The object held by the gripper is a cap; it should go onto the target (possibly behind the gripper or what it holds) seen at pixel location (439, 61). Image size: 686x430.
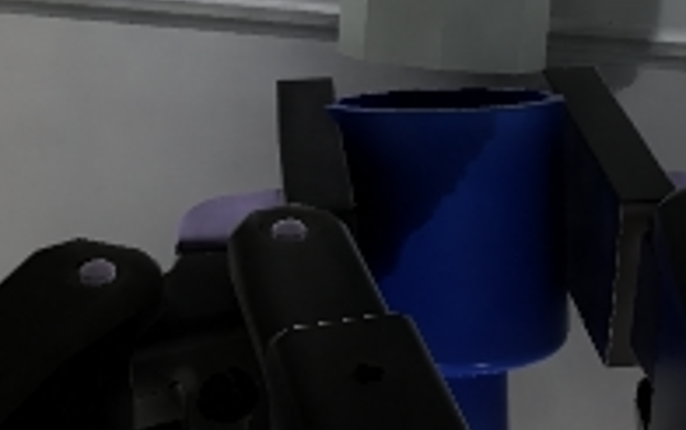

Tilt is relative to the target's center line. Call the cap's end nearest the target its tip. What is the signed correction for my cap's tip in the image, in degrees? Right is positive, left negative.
7°

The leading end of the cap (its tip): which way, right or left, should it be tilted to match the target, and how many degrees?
Right, 7°

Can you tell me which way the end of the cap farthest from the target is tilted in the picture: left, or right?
Right

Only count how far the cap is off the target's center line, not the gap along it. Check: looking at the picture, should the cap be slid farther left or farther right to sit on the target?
Farther left
